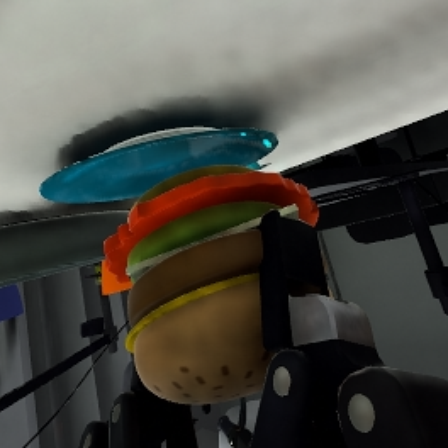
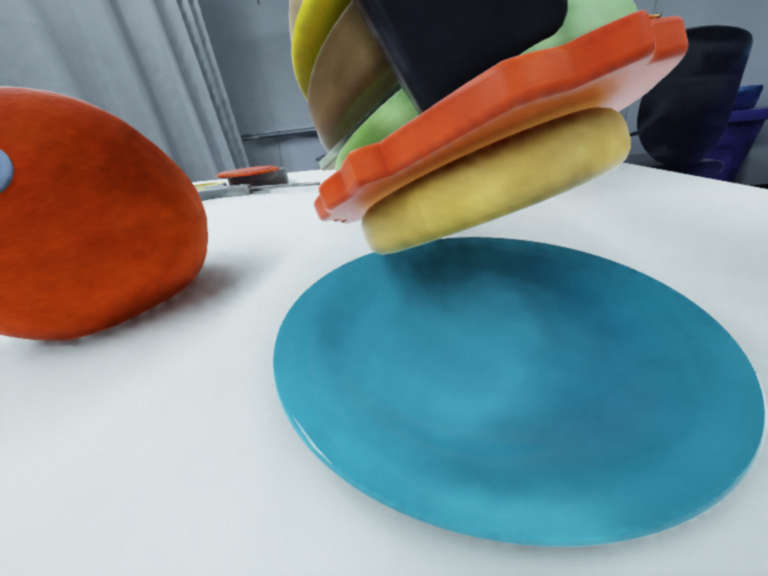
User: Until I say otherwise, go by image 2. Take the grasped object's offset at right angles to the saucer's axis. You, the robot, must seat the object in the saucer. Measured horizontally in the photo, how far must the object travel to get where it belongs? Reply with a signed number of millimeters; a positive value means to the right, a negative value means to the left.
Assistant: -3 mm
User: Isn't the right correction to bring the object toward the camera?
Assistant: Yes
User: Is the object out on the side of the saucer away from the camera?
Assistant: Yes
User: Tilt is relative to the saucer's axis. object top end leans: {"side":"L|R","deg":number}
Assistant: {"side":"L","deg":20.8}
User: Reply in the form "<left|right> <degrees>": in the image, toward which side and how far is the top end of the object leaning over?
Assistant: left 20.8
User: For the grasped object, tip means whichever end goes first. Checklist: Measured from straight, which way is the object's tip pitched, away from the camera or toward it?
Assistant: The tip is pitched 14.2° toward the camera.
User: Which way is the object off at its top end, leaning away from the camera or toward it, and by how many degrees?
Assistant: Away from the camera, 14.2°
